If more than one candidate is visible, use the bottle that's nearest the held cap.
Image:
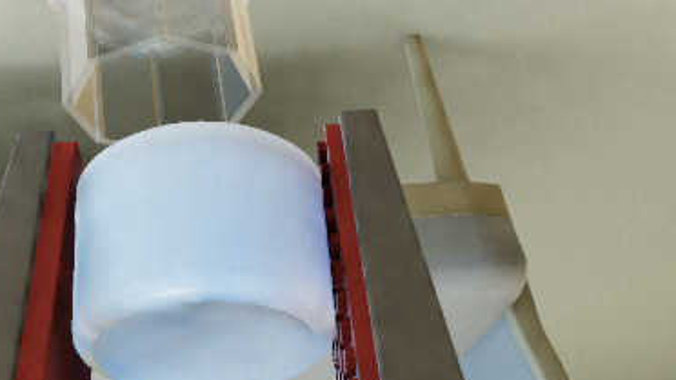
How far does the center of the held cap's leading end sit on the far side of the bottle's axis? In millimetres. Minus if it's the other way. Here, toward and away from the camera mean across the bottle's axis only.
3.9
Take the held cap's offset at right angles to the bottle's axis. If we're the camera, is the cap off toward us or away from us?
away from us
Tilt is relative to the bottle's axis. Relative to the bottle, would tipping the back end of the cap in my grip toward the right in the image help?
Yes
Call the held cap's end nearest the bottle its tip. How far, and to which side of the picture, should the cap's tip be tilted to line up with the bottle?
3.9° to the left
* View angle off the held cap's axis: 56.2°
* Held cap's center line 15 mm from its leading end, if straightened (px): [212, 297]
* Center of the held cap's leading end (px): [199, 191]
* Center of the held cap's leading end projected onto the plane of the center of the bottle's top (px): [190, 113]
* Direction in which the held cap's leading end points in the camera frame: [-0.04, -0.82, 0.57]
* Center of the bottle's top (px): [164, 99]
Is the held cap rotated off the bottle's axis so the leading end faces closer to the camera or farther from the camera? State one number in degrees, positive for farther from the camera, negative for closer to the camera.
4.0
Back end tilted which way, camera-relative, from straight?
Toward the camera.
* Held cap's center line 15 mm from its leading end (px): [203, 294]
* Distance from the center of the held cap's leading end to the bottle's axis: 5.2 mm
